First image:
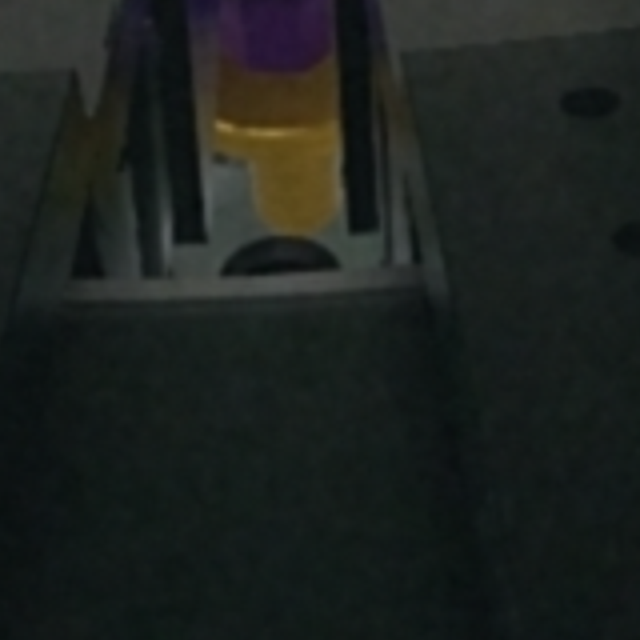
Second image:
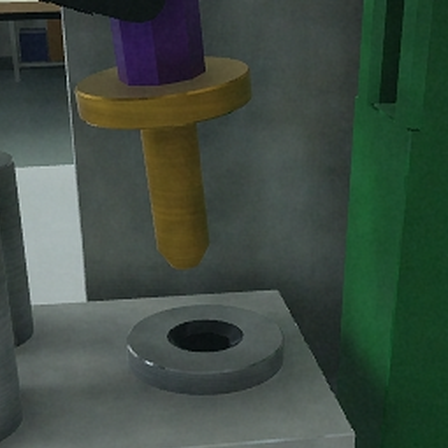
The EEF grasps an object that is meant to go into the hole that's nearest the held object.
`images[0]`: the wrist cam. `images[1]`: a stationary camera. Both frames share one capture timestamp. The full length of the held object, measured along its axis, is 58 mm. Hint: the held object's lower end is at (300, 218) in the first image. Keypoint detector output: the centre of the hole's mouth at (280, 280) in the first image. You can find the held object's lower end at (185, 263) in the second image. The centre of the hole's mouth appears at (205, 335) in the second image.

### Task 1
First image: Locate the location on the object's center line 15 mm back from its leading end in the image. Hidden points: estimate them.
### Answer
(290, 120)
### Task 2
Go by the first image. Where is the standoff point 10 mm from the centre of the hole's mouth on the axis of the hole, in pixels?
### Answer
(272, 216)
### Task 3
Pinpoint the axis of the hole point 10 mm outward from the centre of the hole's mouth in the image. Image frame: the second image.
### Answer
(204, 279)
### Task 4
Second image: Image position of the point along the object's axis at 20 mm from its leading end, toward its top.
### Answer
(169, 133)
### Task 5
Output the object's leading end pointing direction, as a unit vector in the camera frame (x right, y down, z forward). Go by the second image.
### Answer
[0.10, 0.86, 0.50]
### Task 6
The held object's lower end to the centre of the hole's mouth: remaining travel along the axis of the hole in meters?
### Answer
0.0145 m
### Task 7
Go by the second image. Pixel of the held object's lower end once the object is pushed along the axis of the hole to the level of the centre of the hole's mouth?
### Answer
(188, 348)
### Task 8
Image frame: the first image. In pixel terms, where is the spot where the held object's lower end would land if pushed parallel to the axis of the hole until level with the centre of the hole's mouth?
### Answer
(310, 312)
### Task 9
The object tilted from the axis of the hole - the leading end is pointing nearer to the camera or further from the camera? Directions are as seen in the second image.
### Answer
further
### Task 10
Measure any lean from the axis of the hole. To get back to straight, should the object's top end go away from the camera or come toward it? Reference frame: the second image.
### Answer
Away
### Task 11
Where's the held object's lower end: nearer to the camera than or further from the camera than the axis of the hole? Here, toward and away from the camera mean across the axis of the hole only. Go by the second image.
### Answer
nearer
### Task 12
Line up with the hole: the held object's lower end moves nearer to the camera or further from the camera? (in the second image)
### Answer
further
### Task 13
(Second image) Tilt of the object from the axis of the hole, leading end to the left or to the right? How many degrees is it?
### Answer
5° right
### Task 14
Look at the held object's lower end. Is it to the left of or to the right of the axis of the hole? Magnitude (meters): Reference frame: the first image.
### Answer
0.0026 m right
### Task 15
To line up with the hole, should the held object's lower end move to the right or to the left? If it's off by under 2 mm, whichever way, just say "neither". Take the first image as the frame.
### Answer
left
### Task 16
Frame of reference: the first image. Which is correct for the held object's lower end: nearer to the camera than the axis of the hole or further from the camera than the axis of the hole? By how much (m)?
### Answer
0.0047 m nearer
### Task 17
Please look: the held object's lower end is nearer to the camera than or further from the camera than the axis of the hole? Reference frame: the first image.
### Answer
nearer
